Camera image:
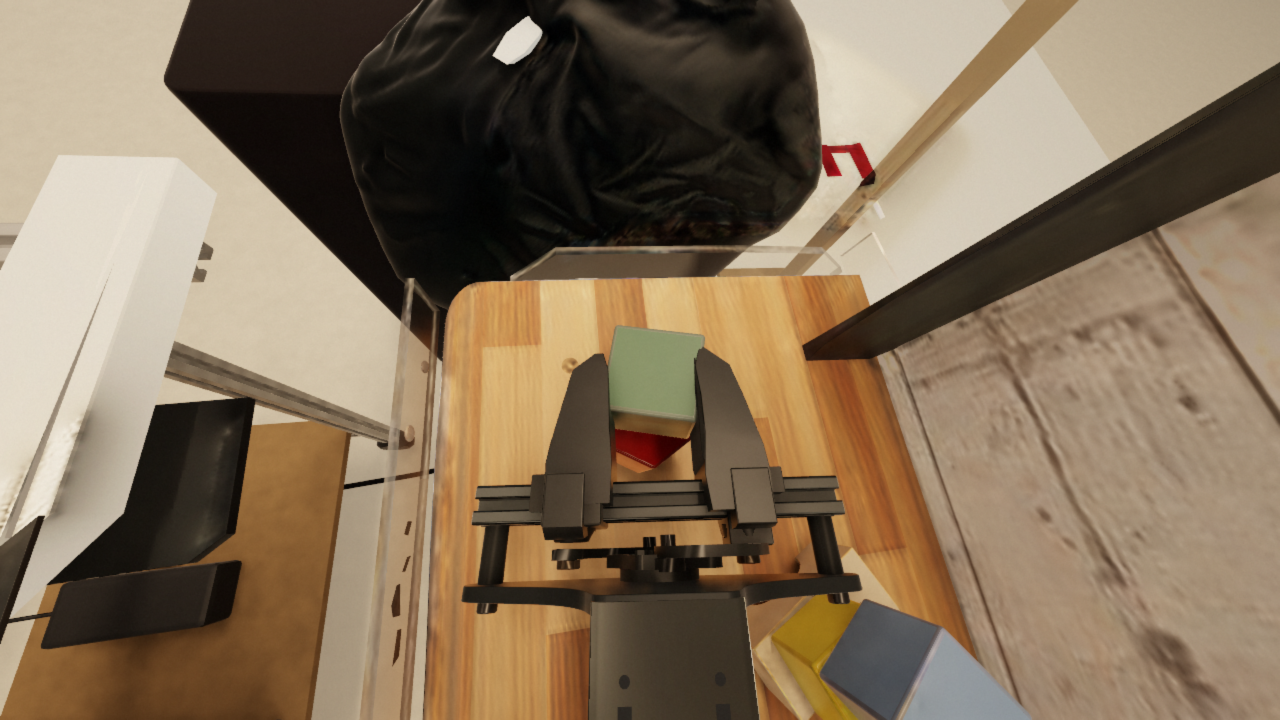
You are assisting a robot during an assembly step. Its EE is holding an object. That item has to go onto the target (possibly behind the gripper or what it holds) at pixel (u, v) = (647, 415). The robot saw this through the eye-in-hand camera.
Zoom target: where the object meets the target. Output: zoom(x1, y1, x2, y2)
zoom(510, 320, 740, 550)
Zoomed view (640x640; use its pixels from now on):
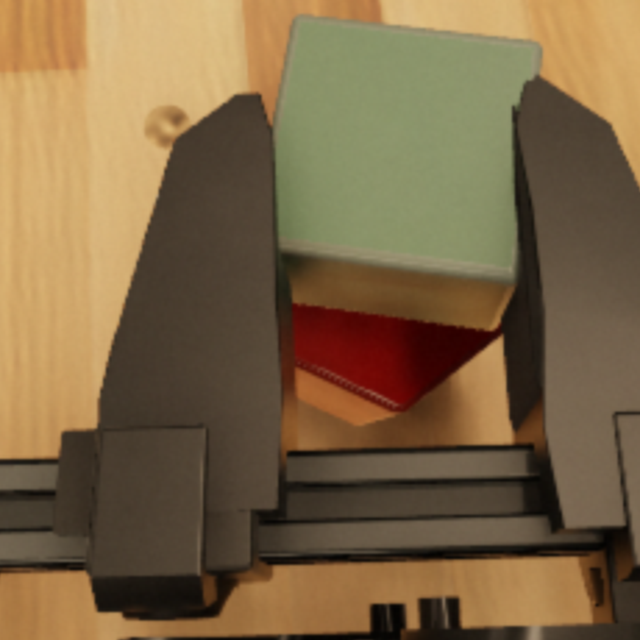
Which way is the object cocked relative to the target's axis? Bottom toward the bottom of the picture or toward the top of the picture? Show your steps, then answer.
Bottom at (399, 211)
20 mm back along its center line: (397, 162)
If it were straight, that would be at (428, 168)
The difference has a component of 5.3 px toward the top of the picture
At about 8.07 px/mm, that's 5.3 / 8.07 = 0.7 mm
Its top leans asin(0.7 / 20) = 2° that way, so its bottom points toward the bottom of the picture
Answer: Down
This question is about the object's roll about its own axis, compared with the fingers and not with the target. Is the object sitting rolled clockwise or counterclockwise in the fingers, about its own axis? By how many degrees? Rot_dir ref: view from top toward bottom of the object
Clockwise, 10 degrees
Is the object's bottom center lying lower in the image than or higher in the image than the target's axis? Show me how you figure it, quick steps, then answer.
Bottom at (399, 211), target at (382, 265)
Gap along the axis ≈ 18.2 mm
Pushed straight on, it lands at (378, 242)
Its miss has a component of 22.7 px toward the top of the picture
Scale that way ≈ 6.52 px/mm
Offset = 22.7 / 6.52 = 3.5 mm
Answer: Higher
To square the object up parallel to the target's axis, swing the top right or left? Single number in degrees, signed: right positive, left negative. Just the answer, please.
10
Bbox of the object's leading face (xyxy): [273, 101, 518, 333]
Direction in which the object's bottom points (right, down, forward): [0.04, 0.38, 0.92]
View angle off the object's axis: 17 degrees
